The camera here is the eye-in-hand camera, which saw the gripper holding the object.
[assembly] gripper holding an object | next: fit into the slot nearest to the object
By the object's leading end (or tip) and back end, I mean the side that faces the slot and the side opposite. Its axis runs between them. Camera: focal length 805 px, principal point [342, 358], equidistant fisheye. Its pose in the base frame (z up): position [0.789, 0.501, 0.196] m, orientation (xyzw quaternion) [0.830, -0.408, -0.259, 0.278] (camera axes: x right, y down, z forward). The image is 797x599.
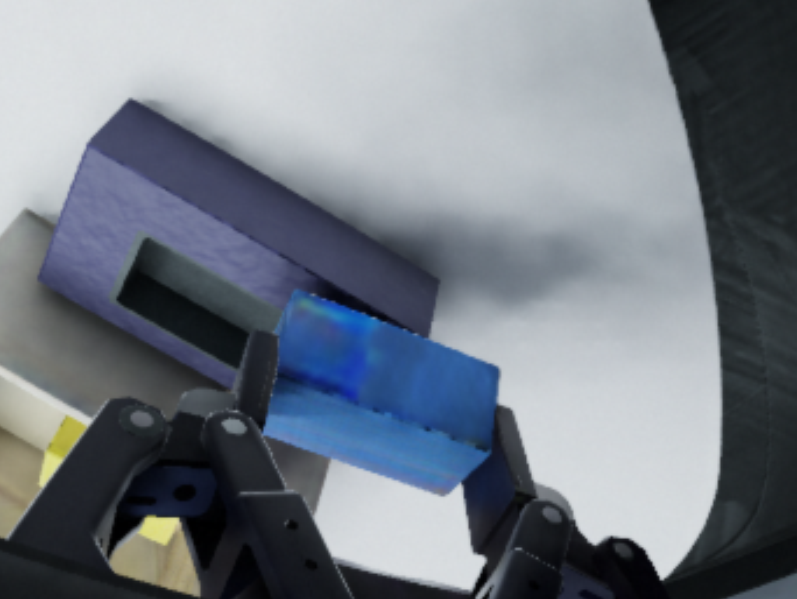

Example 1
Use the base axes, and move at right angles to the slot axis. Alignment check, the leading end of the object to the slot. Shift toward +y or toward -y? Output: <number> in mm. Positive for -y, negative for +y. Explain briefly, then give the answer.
Move to the right ≈ -47.2 mm, along [0.27, -0.96, 0.00]
Move further from the camera ≈ 16.9 mm, along [-0.96, -0.27, 0.00]
y: -47.2 × -0.96 + 16.9 × -0.27 = 40.7 mm
=> -40.7

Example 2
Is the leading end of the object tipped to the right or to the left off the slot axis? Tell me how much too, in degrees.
left, 3°

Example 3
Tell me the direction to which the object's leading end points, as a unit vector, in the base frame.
[0.12, 0.09, -0.99]

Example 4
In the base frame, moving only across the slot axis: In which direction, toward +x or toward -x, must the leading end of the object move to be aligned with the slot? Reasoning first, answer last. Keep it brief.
Move to the right ≈ -47.2 mm, along [0.27, -0.96, 0.00]
Move further from the camera ≈ 16.9 mm, along [-0.96, -0.27, 0.00]
x: -47.2 × 0.27 + 16.9 × -0.96 = -29.0 mm
=> -x

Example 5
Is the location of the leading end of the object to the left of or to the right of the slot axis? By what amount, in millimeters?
right, 47.2 mm

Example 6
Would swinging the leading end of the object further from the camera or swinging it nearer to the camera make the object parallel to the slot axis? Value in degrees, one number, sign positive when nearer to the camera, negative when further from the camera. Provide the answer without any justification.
-8

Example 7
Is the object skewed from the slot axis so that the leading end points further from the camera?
no

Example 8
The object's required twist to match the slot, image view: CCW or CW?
CW

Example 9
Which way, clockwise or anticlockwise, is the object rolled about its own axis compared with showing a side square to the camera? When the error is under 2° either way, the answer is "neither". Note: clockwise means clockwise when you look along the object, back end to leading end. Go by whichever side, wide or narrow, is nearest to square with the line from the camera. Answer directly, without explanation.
clockwise

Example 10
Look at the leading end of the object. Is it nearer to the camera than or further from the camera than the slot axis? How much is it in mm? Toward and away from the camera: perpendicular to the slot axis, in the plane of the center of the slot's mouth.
nearer, 16.9 mm

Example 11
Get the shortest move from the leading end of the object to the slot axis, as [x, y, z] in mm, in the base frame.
[-29.1, 40.8, 0.0]
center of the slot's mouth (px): [218, 320]
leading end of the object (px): [382, 356]
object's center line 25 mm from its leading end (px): [366, 432]
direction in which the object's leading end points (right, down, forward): [0.19, -0.78, 0.60]
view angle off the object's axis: 52°
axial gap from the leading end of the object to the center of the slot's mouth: 8.0 mm
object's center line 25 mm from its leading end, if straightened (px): [365, 423]
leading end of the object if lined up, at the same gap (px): [209, 337]
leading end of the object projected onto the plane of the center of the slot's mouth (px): [387, 337]
